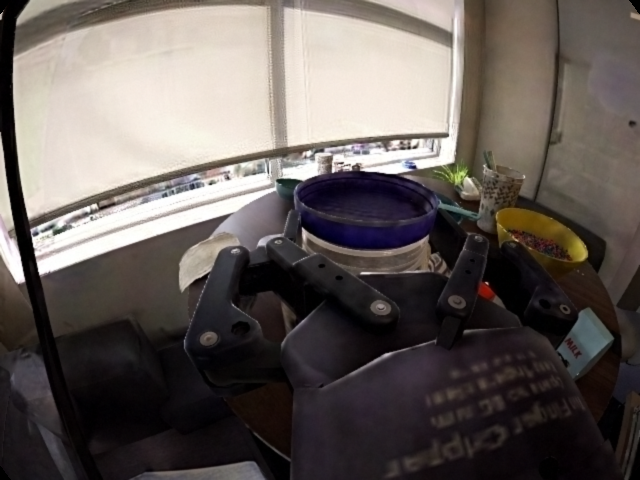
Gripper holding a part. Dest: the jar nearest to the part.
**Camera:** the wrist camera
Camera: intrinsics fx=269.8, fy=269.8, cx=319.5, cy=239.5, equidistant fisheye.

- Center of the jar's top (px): [364, 216]
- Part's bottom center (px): [365, 213]
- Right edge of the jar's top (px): [429, 221]
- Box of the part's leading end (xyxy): [296, 190, 432, 250]
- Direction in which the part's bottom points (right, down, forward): [0.01, 0.86, 0.50]
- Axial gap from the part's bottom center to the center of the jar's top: 4.3 mm
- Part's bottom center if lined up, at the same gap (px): [365, 210]
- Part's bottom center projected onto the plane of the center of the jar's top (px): [364, 219]
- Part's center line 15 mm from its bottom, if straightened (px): [366, 192]
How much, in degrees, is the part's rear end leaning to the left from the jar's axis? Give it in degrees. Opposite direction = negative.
0
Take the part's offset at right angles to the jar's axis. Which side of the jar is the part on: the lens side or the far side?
the lens side
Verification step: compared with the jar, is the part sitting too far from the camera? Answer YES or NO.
NO
